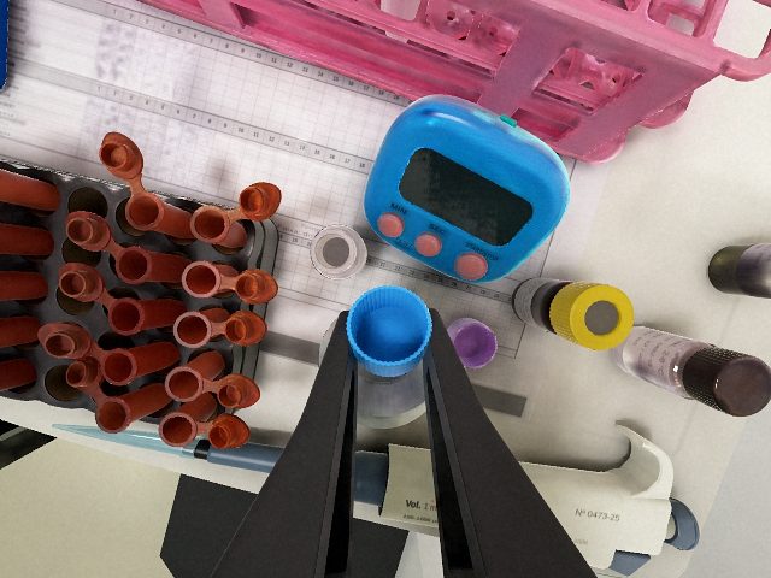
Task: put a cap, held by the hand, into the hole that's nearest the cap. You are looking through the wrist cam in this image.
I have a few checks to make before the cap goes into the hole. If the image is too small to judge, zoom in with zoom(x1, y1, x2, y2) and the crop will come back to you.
zoom(290, 250, 520, 480)
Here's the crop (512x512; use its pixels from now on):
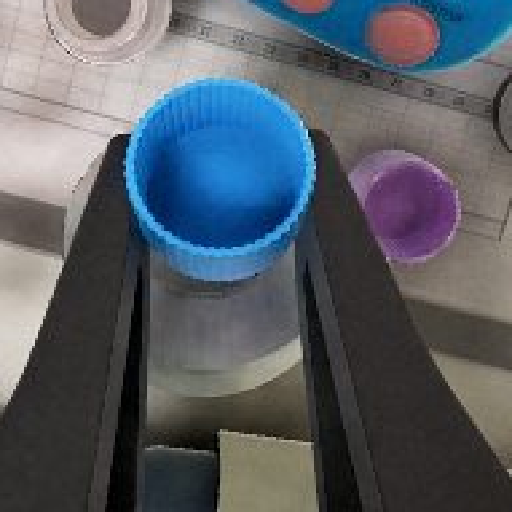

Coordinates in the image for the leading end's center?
[220, 199]

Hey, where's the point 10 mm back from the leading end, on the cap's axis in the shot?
[219, 174]

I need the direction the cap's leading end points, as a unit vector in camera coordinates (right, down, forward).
[0.01, 0.42, 0.91]

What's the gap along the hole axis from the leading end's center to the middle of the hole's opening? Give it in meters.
0.0293 m

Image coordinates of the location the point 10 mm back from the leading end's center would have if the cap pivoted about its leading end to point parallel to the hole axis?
[220, 158]

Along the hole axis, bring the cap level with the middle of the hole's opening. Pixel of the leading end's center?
[219, 288]

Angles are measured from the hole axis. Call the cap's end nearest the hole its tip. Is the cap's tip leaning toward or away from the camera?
It's leaning away from the camera.

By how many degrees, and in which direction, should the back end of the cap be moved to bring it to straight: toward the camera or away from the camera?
12°, away from the camera

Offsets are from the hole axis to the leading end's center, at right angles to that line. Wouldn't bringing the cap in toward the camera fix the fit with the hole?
No

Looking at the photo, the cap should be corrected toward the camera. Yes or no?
No

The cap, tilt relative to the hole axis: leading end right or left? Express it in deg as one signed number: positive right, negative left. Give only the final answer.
1
